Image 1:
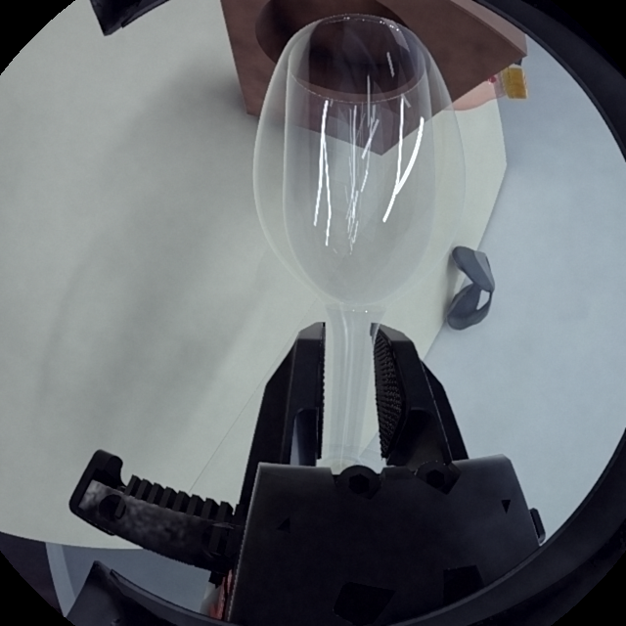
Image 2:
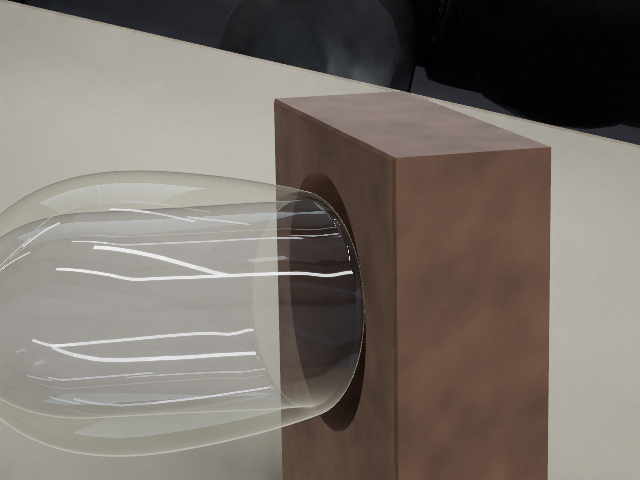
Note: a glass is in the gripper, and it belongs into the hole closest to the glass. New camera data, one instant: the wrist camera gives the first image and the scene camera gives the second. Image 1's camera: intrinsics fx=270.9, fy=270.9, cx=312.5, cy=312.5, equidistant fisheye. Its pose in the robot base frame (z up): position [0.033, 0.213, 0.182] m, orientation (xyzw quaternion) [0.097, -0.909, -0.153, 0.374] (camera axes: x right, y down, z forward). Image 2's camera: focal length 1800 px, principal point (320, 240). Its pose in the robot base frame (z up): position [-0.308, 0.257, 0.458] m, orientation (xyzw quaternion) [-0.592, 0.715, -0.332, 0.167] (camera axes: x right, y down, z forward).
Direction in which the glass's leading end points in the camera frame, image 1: [0.04, -0.99, -0.15]
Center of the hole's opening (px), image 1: (334, 48)
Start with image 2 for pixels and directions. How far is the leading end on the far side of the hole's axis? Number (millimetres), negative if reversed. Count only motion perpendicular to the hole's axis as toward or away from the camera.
-11.4
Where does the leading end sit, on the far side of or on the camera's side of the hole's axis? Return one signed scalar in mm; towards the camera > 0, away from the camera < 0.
11.4
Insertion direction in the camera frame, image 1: [0.29, -0.93, -0.20]
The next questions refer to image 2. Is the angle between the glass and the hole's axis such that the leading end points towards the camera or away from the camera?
Away
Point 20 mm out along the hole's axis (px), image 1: (320, 79)
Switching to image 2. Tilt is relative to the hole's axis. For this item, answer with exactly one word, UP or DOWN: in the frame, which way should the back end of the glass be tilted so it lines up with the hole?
DOWN
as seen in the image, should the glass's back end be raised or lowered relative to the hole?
it should be lowered.
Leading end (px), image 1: (357, 65)
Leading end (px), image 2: (305, 303)
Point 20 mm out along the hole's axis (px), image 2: (252, 307)
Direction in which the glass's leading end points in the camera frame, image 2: [0.85, -0.03, 0.52]
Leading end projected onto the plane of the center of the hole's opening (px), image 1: (361, 53)
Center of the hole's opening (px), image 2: (325, 301)
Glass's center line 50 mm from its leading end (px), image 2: (129, 313)
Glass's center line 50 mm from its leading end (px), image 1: (359, 171)
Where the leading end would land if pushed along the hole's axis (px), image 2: (337, 300)
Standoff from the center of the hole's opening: 8.5 mm
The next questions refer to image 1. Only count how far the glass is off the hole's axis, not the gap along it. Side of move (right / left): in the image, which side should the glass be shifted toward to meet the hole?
Left
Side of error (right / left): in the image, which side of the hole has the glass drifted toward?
Right
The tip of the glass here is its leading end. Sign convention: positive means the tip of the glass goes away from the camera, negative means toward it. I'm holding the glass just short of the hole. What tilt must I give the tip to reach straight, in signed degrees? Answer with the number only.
-6
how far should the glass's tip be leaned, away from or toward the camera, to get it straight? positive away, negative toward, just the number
-6°
